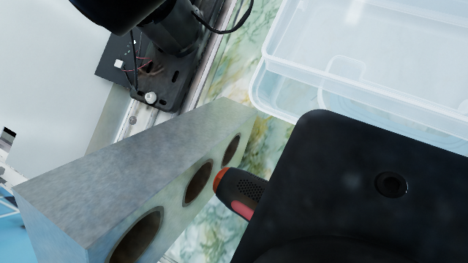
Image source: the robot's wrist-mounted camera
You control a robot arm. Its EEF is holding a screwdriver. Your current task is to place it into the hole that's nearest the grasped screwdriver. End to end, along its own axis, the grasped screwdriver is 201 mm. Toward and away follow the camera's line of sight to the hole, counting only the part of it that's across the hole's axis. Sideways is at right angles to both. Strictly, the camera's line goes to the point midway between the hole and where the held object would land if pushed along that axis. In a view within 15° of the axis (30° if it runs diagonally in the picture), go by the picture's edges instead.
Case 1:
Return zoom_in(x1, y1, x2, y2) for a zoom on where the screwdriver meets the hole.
zoom_in(150, 90, 280, 220)
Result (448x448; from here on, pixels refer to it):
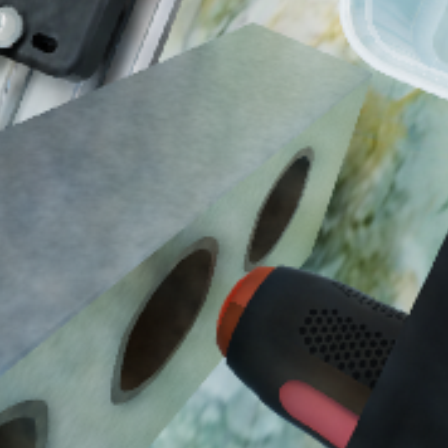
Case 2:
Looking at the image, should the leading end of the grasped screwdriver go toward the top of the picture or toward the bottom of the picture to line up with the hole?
down
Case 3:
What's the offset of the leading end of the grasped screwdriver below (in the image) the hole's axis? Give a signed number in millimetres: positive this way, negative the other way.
-8.9
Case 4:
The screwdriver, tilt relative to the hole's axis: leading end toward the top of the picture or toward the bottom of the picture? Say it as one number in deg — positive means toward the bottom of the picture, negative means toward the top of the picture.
-1
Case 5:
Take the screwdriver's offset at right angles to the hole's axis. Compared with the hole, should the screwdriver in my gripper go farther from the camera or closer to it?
It should go closer to the camera.
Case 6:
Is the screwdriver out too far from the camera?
Yes
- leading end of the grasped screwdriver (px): (229, 300)
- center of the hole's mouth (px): (168, 318)
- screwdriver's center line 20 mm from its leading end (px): (312, 347)
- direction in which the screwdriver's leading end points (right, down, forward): [-0.86, -0.42, 0.28]
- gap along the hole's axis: 5.4 mm
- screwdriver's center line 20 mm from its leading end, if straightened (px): (313, 346)
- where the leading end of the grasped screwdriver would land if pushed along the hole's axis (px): (208, 288)
